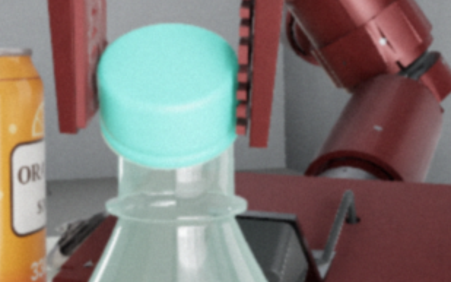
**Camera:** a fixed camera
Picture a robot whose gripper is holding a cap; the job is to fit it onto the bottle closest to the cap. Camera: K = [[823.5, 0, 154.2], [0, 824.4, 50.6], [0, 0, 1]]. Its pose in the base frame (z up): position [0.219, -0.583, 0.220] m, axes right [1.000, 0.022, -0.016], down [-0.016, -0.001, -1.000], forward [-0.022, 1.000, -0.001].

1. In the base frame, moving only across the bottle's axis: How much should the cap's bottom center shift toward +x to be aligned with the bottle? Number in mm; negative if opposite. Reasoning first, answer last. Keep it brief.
Move to the right ≈ 1.0 mm, along [1.00, 0.00, 0.00]
Move further from the camera ≈ 2.2 mm, along [0.00, 1.00, 0.00]
x: 1.0 × 1.0 + 2.2 × 0.0 = 1.0 mm
So: +1.0

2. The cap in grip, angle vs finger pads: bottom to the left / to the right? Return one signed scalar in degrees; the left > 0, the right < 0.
0

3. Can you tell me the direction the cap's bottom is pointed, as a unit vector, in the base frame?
[0.02, 0.60, -0.80]

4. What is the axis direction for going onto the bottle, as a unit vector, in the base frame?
[0.00, 0.00, -1.00]

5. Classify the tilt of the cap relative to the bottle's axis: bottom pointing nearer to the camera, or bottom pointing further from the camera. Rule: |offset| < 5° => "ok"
further

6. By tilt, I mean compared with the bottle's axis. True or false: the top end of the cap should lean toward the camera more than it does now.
False

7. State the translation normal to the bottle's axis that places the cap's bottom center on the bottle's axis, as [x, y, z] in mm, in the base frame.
[1.0, 2.2, 0.0]

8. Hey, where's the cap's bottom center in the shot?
[170, 119]

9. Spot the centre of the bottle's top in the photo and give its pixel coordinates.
[176, 200]

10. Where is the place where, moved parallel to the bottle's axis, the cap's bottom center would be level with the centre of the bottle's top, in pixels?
[171, 202]

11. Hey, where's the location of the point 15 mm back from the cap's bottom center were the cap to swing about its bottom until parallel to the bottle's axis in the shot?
[169, 55]
